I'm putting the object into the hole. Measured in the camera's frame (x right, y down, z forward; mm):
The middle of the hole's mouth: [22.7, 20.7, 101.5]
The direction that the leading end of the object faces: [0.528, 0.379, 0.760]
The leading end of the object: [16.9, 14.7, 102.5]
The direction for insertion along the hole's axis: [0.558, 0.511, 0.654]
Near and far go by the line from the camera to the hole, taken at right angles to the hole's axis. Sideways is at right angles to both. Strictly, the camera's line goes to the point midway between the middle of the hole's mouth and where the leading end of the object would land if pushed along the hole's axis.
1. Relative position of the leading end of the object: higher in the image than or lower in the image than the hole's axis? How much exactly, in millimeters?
0.5 mm higher
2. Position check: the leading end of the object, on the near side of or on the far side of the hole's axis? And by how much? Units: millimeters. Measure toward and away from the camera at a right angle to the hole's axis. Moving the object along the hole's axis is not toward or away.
6.2 mm to the far side
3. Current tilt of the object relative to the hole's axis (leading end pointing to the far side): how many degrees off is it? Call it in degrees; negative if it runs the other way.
+9
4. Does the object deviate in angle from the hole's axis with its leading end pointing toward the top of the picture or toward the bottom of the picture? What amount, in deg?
4° up
